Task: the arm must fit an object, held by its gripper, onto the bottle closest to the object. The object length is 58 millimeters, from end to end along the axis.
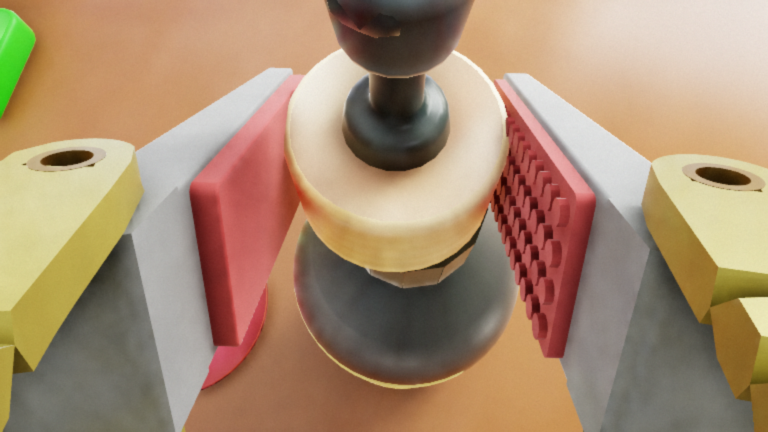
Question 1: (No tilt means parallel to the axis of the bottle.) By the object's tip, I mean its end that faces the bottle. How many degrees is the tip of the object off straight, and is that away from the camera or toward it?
5°, toward the camera

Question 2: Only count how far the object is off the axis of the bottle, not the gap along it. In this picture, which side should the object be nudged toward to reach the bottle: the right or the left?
It should be nudged toward the right.

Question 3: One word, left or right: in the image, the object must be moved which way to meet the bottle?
right
